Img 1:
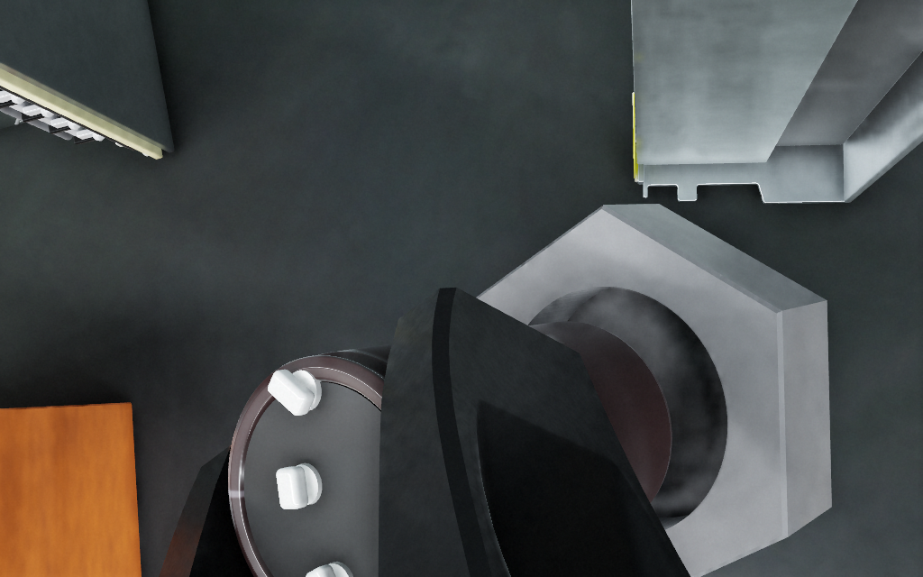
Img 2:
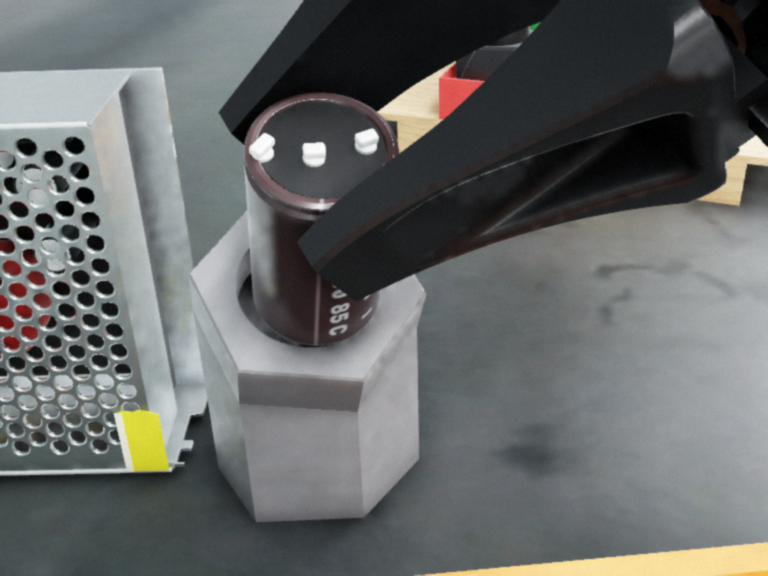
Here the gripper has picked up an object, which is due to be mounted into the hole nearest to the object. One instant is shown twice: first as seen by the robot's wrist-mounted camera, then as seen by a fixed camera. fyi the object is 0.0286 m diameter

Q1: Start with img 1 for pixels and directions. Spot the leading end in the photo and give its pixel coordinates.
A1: (577, 426)
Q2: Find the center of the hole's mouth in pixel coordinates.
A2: (608, 412)
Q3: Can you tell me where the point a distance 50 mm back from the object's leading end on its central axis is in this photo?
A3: (323, 501)
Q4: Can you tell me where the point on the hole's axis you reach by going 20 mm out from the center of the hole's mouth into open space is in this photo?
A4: (526, 438)
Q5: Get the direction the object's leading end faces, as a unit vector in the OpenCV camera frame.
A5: [0.58, -0.04, 0.81]
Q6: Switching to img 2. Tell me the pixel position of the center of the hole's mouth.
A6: (308, 283)
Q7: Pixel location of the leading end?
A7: (316, 293)
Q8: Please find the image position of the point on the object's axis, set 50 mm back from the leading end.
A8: (322, 146)
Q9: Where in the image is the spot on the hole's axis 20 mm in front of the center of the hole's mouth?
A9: (312, 233)
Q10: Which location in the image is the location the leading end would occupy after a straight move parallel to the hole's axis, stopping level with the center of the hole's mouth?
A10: (315, 297)
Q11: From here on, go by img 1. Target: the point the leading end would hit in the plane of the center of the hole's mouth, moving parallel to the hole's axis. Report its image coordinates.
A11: (584, 424)
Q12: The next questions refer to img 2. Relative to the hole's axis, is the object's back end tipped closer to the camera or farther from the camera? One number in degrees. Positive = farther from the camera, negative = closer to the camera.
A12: 1.1
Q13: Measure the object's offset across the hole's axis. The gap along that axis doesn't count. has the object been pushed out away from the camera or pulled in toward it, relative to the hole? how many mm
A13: pulled in toward the camera, 3.7 mm
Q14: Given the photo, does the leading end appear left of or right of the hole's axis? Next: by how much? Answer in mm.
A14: Right, 1.9 mm
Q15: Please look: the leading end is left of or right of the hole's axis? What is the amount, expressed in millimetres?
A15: Right, 1.9 mm
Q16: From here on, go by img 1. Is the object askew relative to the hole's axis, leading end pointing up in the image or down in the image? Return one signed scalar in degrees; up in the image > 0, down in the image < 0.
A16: -1.0
